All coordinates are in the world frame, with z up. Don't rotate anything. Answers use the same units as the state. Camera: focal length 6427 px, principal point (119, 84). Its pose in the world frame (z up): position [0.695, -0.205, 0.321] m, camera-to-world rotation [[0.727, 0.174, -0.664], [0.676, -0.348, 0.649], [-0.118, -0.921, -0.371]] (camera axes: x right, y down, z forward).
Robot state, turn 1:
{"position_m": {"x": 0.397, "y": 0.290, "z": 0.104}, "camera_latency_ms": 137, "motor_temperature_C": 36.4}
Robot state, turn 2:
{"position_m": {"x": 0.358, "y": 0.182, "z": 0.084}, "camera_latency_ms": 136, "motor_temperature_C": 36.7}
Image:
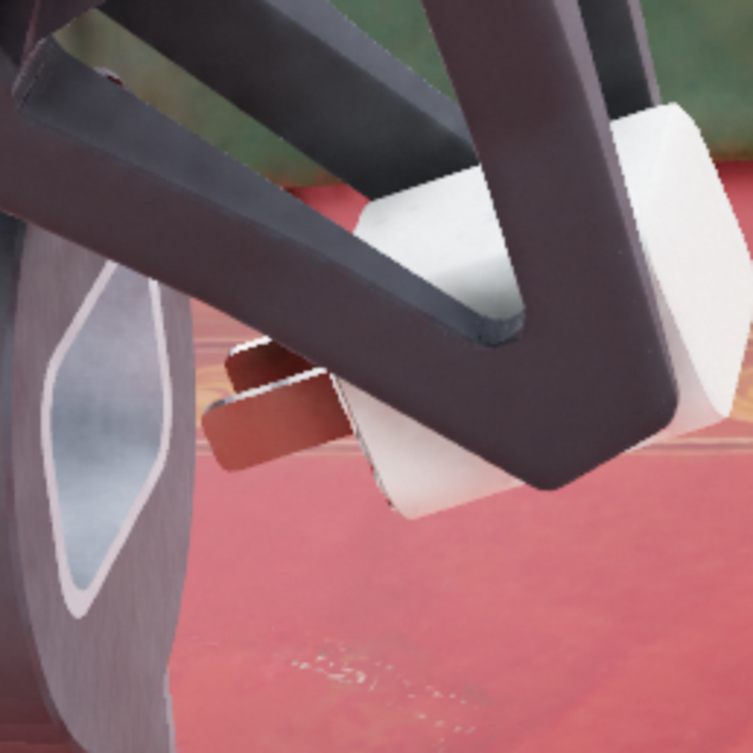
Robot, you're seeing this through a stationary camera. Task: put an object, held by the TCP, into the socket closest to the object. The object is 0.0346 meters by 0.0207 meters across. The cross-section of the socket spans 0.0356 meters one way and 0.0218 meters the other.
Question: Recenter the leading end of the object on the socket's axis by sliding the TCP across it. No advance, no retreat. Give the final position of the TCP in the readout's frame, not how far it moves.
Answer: {"x": 0.358, "y": 0.182, "z": 0.084}
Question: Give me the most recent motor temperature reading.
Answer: 36.7 C
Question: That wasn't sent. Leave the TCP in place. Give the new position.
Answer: {"x": 0.358, "y": 0.182, "z": 0.084}
